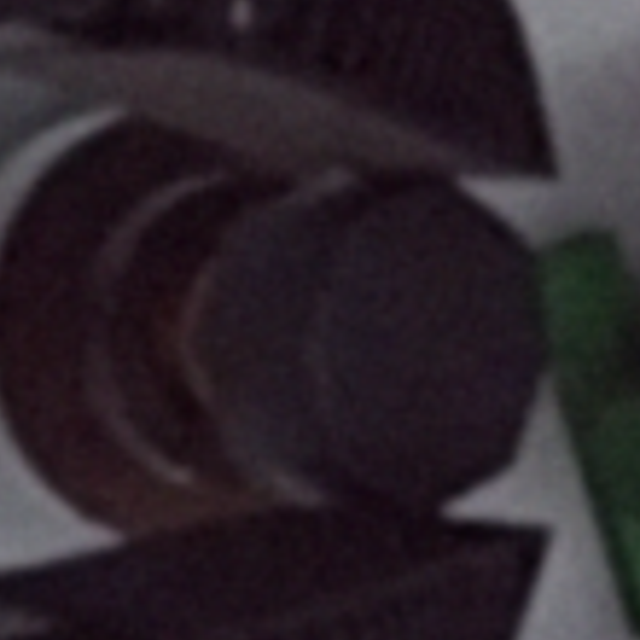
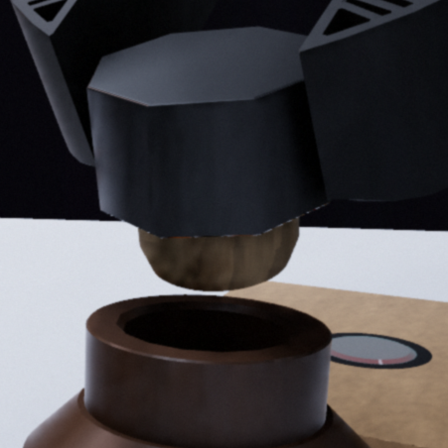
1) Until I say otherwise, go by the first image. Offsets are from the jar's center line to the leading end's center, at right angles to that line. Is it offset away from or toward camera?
Toward
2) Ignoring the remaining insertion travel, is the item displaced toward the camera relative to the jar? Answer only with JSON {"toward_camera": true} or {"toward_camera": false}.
{"toward_camera": true}
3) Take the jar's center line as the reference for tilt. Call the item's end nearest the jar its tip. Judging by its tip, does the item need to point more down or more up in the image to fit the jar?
up
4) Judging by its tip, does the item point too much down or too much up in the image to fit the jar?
down
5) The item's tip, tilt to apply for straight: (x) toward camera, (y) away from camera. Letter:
y
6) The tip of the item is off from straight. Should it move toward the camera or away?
away
